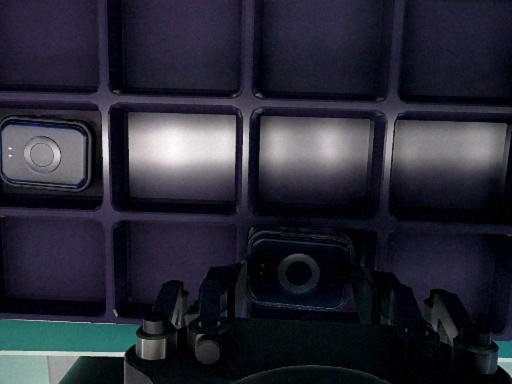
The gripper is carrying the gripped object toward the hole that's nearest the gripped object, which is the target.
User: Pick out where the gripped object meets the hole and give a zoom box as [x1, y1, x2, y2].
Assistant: [140, 110, 410, 380]
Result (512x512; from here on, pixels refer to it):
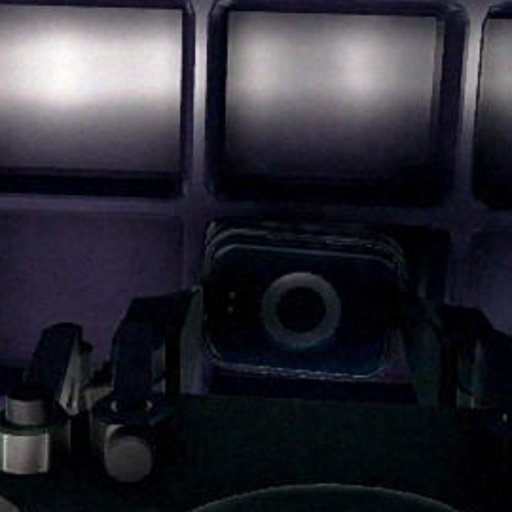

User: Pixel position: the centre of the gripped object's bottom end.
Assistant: (299, 294)

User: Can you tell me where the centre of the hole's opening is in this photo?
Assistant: (323, 318)

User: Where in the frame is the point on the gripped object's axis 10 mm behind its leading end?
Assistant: (300, 309)

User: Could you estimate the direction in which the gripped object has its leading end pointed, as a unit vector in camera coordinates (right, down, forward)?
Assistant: [0.05, -0.22, 0.97]

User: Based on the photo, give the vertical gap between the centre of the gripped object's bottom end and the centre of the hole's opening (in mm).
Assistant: 15.0

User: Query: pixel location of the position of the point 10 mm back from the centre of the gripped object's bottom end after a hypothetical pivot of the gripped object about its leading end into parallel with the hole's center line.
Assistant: (301, 307)

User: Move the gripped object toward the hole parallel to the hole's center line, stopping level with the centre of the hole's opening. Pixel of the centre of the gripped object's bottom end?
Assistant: (296, 276)

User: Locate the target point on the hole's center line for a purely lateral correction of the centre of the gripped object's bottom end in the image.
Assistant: (327, 339)

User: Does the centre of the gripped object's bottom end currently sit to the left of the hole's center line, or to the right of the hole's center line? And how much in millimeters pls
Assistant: 5.1 mm left

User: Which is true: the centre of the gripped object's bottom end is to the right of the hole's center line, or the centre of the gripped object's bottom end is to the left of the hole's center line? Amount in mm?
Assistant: 5.1 mm left

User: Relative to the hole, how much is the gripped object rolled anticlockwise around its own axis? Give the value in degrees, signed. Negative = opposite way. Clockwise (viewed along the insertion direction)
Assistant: -3

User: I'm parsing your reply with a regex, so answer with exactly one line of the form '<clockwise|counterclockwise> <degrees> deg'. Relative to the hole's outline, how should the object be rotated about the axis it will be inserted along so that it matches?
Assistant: counterclockwise 3 deg

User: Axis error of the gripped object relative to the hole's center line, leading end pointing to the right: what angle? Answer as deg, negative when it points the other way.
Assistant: 1

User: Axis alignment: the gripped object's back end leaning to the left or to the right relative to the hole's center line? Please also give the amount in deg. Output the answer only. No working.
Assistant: 1 degree left

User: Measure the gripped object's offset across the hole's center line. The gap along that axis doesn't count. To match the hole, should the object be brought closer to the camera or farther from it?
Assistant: Farther

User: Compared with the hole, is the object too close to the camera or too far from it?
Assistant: Too close
